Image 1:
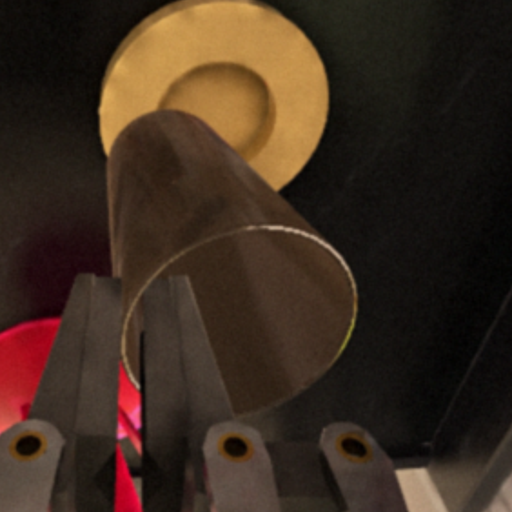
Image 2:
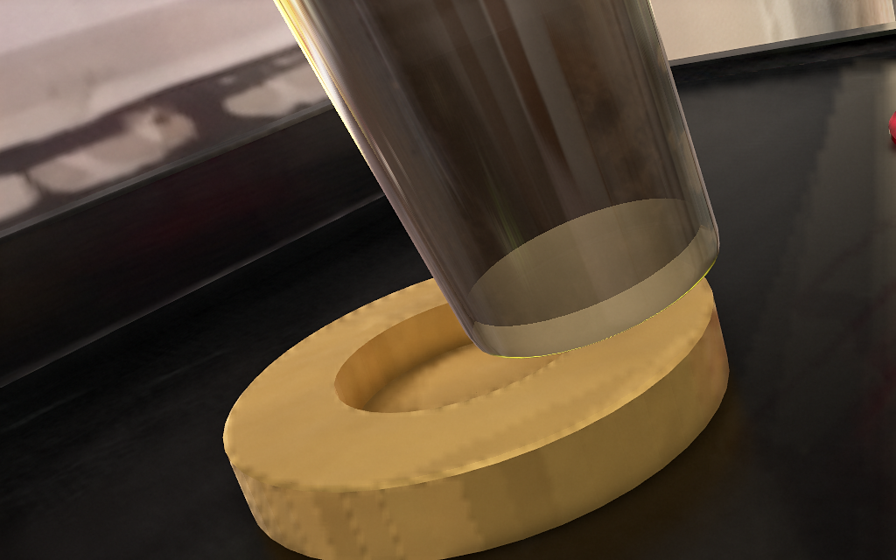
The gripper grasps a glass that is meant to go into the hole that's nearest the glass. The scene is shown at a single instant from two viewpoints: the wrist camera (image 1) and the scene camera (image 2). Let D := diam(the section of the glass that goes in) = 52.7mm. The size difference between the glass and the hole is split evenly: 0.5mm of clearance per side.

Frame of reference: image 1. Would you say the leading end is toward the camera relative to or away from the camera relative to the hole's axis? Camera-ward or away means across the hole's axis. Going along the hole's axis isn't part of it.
away

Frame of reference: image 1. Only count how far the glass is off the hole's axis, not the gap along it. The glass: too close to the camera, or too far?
Too far

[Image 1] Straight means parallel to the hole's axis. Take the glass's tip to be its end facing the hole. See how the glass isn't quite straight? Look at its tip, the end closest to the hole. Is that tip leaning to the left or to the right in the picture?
Left

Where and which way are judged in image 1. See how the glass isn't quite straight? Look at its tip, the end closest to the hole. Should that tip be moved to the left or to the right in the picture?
Right

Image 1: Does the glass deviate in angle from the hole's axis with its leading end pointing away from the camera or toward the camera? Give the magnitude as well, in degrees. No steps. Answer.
5 deg away

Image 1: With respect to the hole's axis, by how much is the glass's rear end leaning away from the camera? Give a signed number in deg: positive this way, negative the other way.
-5
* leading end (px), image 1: [164, 163]
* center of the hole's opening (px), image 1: [215, 121]
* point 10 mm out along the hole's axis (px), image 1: [219, 132]
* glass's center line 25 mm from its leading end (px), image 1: [175, 188]
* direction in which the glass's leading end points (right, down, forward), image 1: [-0.17, -0.45, 0.88]
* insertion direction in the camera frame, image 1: [-0.09, -0.55, 0.83]
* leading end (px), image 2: [592, 289]
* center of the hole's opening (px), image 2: [460, 343]
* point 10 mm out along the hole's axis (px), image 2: [445, 299]
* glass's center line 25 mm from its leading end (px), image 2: [542, 174]
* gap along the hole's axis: 4.8 mm
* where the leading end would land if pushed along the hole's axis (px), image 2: [598, 311]
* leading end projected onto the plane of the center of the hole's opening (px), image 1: [163, 158]
